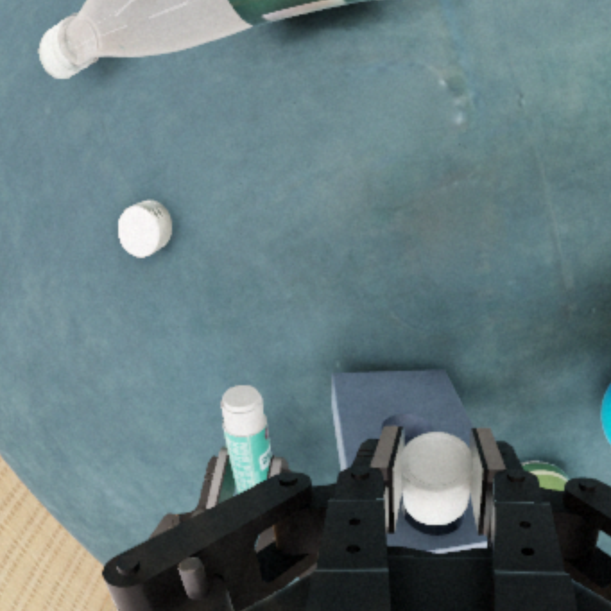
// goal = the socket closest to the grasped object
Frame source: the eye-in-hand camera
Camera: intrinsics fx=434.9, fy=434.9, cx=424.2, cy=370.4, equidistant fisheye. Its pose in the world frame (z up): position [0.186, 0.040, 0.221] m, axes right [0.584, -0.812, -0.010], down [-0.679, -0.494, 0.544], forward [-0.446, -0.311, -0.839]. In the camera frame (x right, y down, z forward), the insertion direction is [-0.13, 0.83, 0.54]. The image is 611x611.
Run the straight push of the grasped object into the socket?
Not yet. Swing the grasped object's tail end 6 degrees to the right and 12 degrees further from the camera, pivoting on its leading end. Move the grasped object 3.4 mm further from the camera. Then guide it straight in.

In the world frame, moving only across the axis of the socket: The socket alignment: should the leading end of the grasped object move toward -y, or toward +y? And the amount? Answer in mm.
-y, 1.0 mm

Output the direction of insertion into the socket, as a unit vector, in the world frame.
[-0.88, -0.47, 0.00]

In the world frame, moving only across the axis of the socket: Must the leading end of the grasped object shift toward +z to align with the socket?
no

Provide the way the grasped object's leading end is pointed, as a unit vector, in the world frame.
[-0.79, -0.58, -0.19]
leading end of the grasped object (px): [435, 496]
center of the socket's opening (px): [433, 509]
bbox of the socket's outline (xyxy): [402, 486, 464, 535]
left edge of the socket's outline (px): [403, 502]
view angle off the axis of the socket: 40 degrees
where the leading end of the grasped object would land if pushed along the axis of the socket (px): [431, 515]
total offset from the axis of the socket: 3.4 mm
